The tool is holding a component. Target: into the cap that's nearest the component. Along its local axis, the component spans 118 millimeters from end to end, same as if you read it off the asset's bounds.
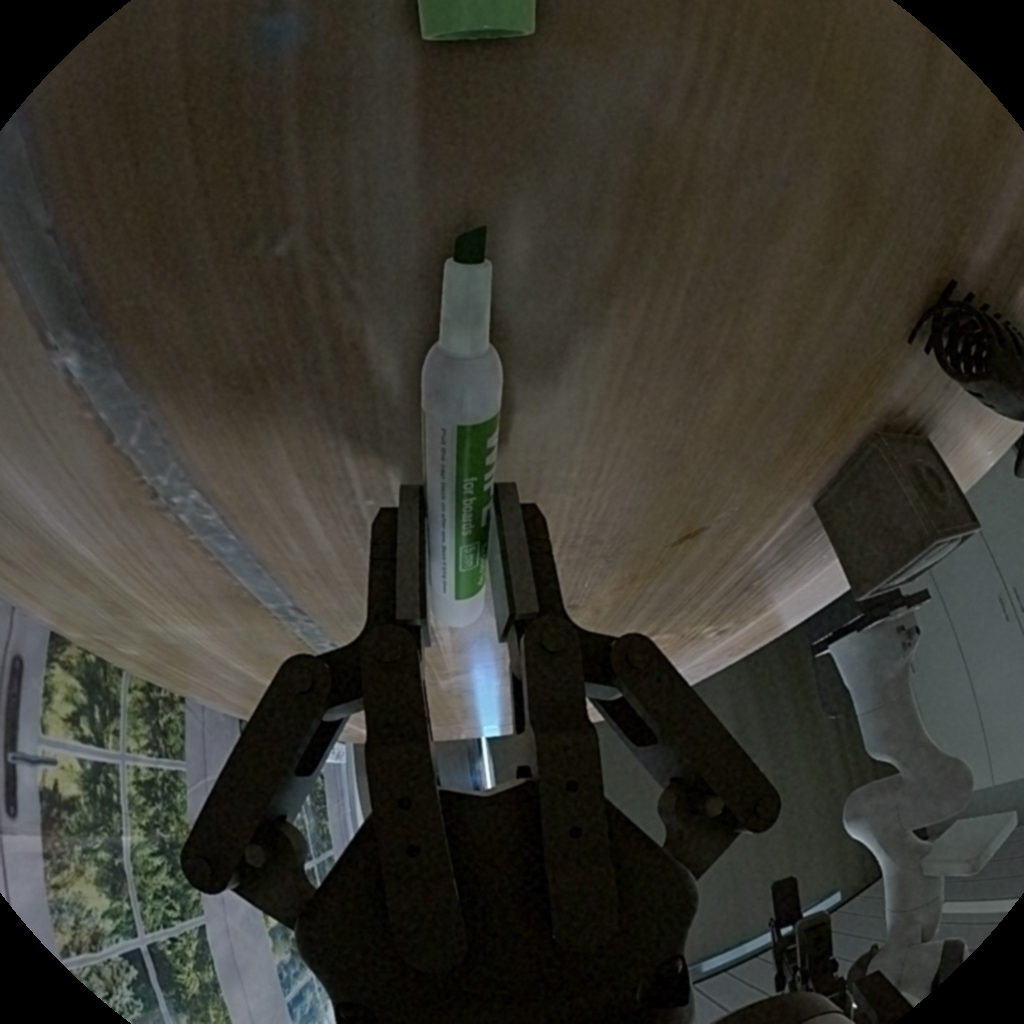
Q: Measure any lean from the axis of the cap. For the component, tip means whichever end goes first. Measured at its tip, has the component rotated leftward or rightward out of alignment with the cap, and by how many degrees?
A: Rightward, 8°
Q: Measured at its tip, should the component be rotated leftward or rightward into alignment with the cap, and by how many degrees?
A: Leftward, 8°
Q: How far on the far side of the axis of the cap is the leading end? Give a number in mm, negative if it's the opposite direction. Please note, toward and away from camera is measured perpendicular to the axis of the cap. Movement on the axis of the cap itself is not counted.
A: -2.0
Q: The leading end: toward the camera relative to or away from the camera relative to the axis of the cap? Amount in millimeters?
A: 2.0 mm toward
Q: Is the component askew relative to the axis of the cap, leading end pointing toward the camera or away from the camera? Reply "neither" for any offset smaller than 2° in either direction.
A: away
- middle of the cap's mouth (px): [478, 34]
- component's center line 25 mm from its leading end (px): [468, 353]
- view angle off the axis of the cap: 84°
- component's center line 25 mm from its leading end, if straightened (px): [485, 344]
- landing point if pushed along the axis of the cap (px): [465, 33]
